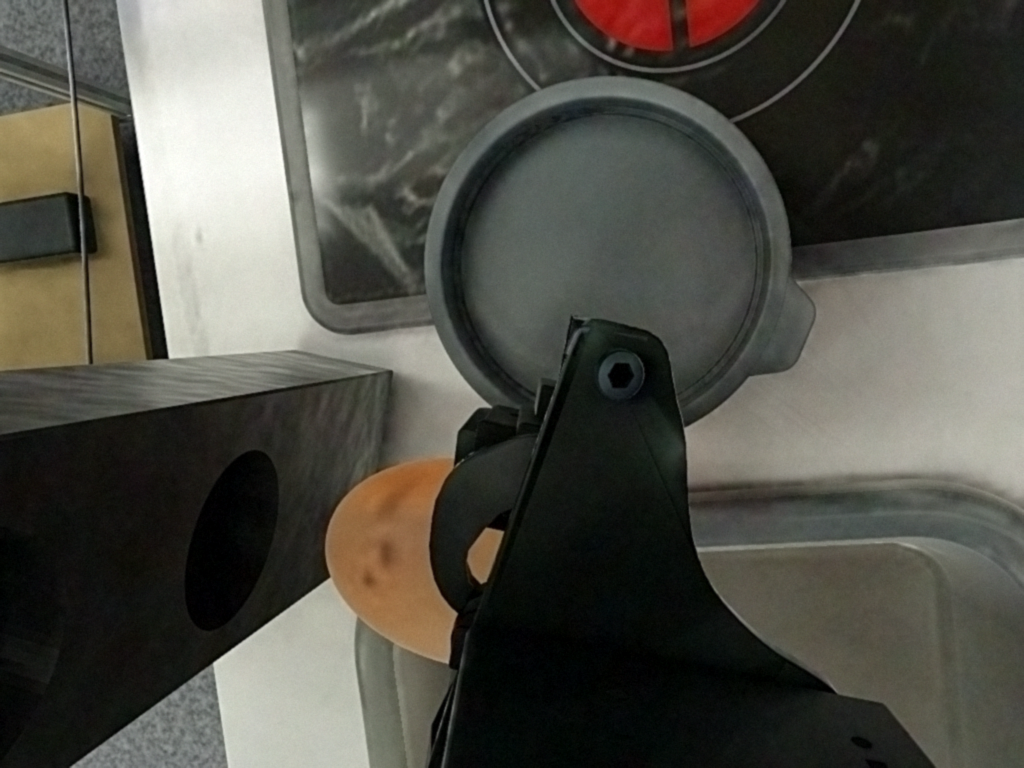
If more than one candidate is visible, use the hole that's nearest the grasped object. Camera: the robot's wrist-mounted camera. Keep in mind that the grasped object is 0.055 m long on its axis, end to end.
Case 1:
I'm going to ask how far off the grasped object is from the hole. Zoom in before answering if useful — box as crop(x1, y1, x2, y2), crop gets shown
crop(110, 210, 610, 710)
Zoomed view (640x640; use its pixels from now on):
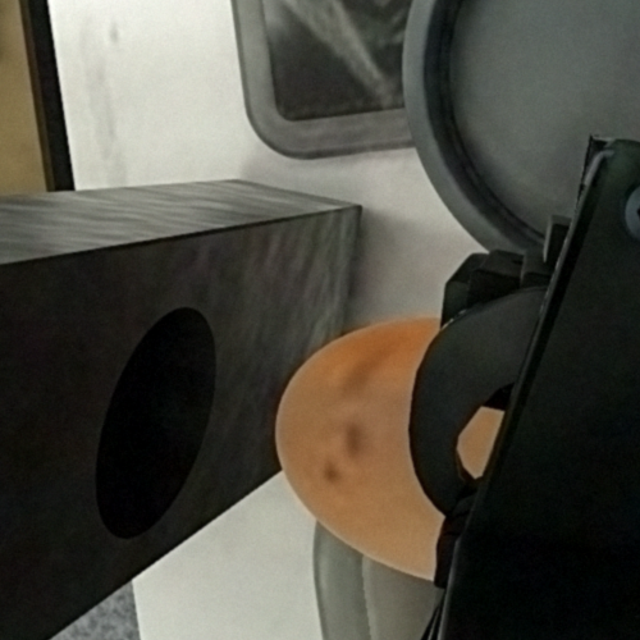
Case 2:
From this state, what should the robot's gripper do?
Tilt the grasped object's back end 13° towards the camera, pivoting on its leading end. Shift the grasped object 6 mm down in the image. Then slide it straight in.
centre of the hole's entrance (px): x=161, y=421
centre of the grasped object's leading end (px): x=279, y=409
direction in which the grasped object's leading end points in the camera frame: [-0.97, -0.22, -0.04]
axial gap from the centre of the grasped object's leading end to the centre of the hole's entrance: 17 mm
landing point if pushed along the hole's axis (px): x=173, y=382
